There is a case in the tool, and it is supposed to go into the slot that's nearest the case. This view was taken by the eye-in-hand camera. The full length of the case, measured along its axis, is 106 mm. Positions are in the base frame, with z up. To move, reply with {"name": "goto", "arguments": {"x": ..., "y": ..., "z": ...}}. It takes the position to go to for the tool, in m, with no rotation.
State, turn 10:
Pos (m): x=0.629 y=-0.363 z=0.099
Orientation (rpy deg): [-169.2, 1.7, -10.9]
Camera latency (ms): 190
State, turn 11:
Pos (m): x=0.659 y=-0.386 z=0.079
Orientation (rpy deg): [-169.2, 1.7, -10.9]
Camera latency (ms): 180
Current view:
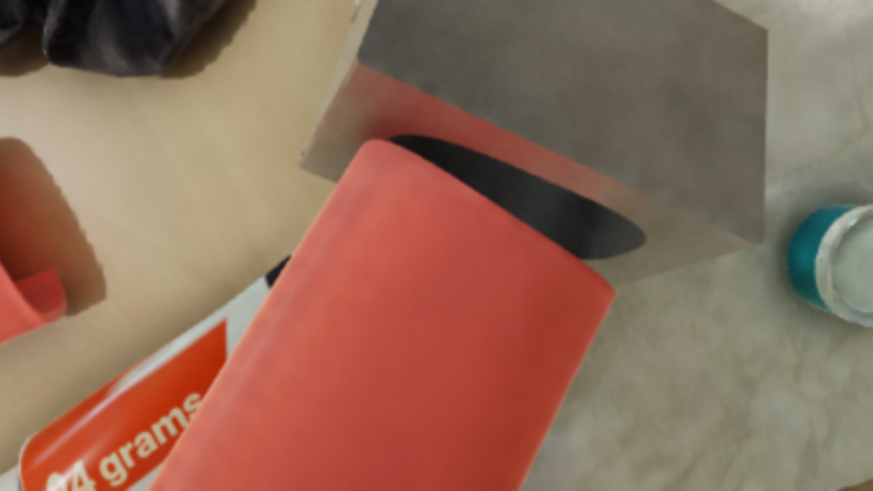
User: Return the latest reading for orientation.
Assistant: [-169.2, 1.7, -10.9]
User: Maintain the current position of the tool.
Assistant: {"name": "goto", "arguments": {"x": 0.659, "y": -0.386, "z": 0.079}}
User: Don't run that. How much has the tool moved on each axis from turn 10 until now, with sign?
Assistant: x=0.030 y=-0.023 z=-0.020
